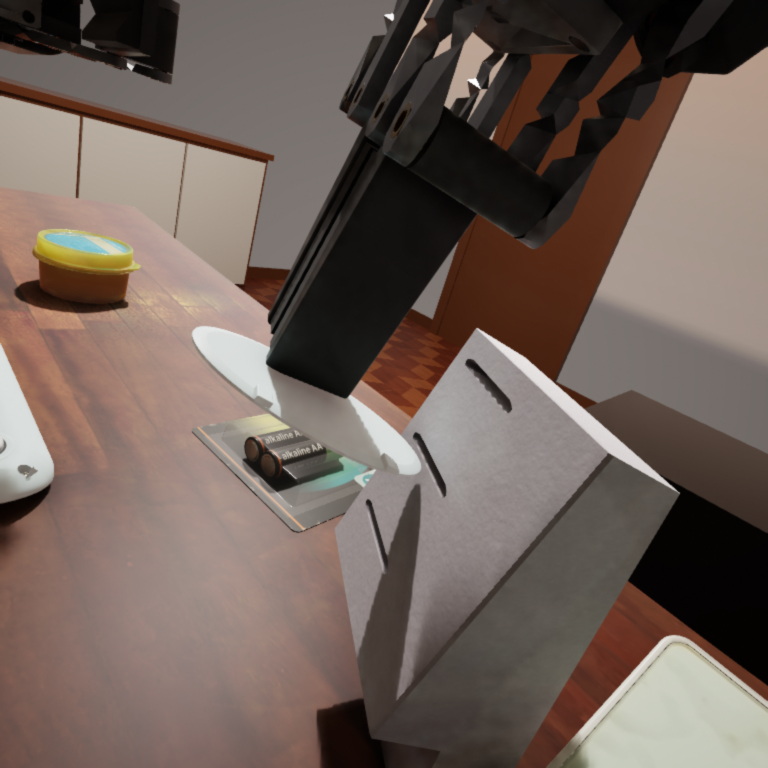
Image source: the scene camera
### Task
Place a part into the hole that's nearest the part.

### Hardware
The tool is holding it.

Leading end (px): x=418, y=460
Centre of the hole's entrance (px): x=428, y=461
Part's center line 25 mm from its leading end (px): x=347, y=420
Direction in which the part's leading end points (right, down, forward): [0.76, 0.48, 0.44]
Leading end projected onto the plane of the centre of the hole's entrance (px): x=423, y=462
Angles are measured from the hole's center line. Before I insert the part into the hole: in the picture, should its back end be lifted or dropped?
Dropped
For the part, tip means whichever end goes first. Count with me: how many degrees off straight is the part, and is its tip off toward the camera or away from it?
4 degrees, away from the camera.
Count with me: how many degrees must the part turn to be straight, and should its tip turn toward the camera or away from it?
4 degrees, toward the camera.
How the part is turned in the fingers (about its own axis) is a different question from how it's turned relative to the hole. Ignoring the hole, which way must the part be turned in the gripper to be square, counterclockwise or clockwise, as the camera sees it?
It must be turned clockwise in the gripper.
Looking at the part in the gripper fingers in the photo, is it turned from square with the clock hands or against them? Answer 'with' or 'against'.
against
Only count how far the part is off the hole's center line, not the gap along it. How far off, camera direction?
2.2 mm too far from the camera.
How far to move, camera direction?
2.2 mm toward the camera.
